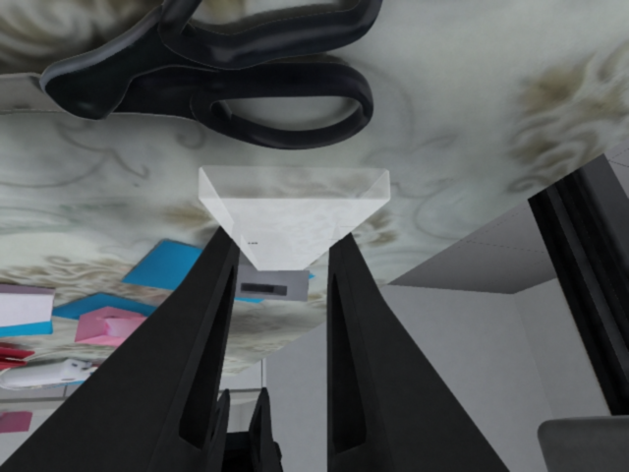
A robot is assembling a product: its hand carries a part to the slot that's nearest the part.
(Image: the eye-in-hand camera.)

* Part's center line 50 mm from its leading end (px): x=281, y=260
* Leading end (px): x=280, y=266
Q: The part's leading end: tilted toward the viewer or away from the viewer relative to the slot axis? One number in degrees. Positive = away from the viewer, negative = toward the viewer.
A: 16
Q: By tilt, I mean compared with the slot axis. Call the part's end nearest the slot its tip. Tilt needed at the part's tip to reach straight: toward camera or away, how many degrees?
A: Toward, 16°
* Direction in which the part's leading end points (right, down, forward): [-0.10, 0.15, 0.98]
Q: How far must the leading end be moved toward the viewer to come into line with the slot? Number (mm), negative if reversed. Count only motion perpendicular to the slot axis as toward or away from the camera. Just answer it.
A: 7.9
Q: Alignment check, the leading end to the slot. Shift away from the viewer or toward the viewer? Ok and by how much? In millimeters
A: Toward, 7.9 mm
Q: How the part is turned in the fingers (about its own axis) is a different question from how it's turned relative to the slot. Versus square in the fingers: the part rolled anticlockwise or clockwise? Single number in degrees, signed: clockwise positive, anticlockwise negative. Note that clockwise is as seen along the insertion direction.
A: -5
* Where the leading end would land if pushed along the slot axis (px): x=278, y=266
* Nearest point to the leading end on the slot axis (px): x=266, y=289
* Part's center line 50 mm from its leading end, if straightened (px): x=307, y=266
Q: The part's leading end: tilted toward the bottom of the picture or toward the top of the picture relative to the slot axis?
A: Down
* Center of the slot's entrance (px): x=264, y=289
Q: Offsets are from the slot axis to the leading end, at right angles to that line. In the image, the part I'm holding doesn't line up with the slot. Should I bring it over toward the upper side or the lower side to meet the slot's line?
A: lower
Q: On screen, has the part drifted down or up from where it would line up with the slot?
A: Up
